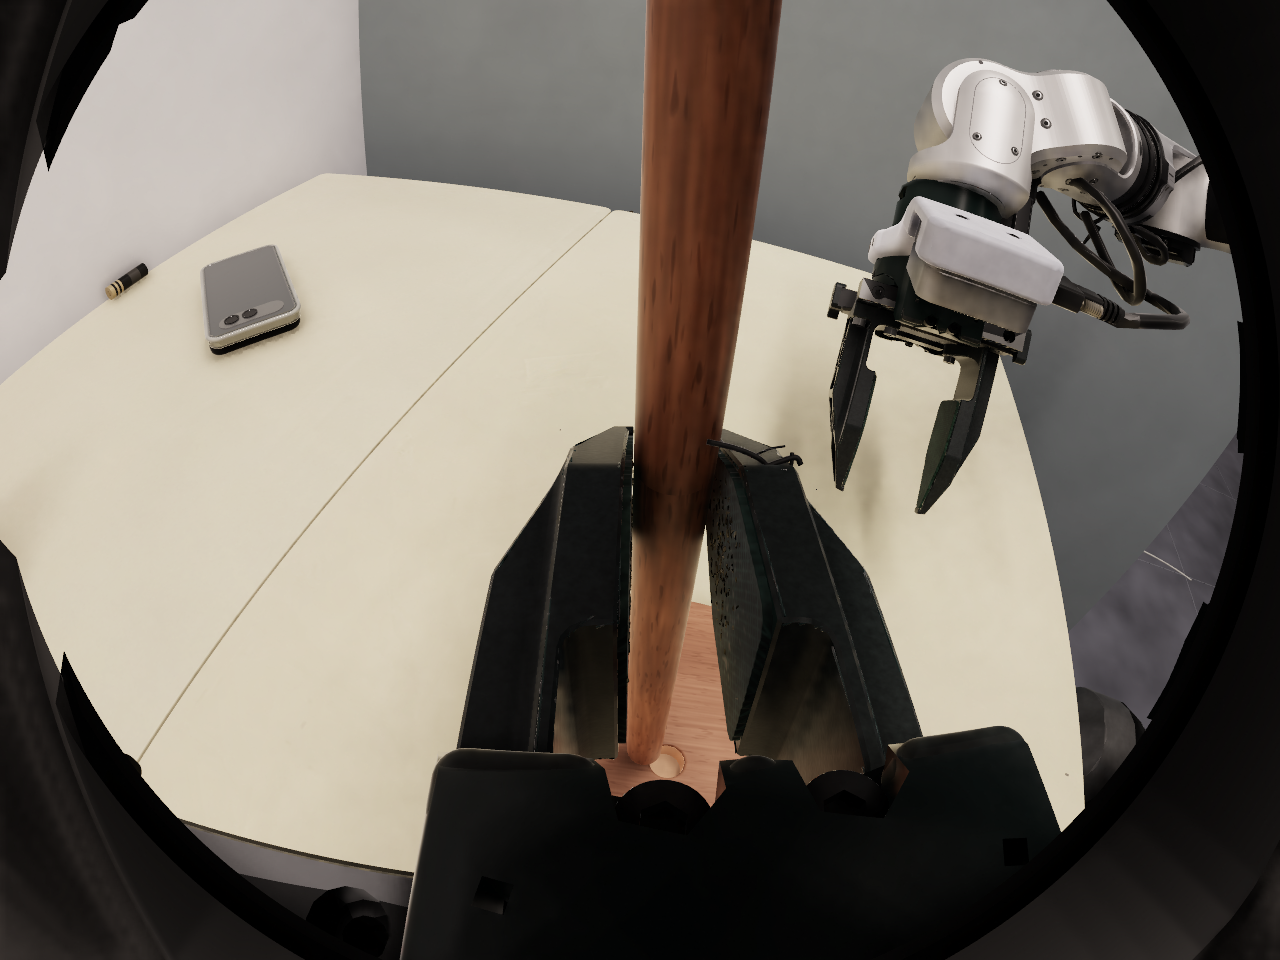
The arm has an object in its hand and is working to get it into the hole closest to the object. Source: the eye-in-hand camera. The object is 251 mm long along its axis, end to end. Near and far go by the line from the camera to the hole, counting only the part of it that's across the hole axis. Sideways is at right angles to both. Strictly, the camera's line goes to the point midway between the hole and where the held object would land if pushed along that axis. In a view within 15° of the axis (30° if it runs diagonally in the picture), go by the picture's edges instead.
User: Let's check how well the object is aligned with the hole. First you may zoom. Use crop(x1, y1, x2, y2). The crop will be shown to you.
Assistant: crop(590, 660, 720, 790)
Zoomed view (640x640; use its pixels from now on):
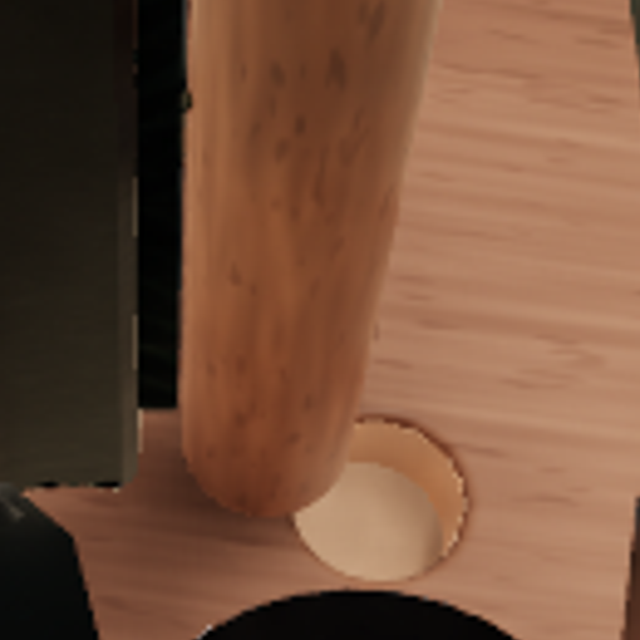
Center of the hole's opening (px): (379, 496)
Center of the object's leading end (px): (266, 440)
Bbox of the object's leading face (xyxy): [183, 362, 349, 519]
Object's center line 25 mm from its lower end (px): (278, 340)
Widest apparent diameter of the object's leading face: 167 px
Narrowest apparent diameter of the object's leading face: 156 px
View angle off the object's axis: 15°
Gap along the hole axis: 3 mm
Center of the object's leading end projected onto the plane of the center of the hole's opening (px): (261, 454)
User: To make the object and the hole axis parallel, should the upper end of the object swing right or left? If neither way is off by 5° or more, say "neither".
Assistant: neither
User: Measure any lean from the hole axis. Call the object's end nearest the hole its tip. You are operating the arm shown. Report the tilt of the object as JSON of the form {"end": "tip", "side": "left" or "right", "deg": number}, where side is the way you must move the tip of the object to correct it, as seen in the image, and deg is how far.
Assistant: {"end": "tip", "side": "left", "deg": 3}
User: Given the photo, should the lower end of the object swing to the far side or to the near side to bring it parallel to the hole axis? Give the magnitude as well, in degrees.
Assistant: Near side, 6°
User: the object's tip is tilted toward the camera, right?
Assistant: no
